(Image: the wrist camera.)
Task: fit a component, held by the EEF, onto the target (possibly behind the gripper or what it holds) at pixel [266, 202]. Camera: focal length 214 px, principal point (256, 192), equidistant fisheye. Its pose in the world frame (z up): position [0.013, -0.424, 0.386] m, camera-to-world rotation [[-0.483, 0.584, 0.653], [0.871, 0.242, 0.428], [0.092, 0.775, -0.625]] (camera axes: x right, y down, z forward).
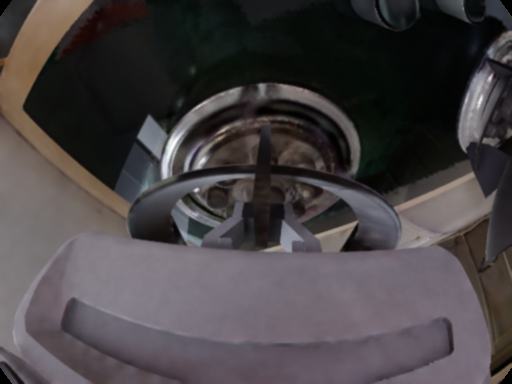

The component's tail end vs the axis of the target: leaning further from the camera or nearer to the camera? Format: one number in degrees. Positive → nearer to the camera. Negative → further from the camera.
+1
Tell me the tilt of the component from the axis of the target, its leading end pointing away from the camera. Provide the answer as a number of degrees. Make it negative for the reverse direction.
+1
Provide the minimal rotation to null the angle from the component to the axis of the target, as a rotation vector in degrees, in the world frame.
[-8, -4, 0]
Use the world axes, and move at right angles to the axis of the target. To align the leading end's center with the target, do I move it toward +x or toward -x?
-x
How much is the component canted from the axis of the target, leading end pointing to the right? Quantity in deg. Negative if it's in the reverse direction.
+8
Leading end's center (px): (264, 220)
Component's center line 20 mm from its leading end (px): (263, 238)
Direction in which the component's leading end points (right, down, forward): [0.06, -0.77, 0.63]
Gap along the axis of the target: 22 mm
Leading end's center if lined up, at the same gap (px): (269, 220)
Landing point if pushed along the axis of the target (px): (262, 203)
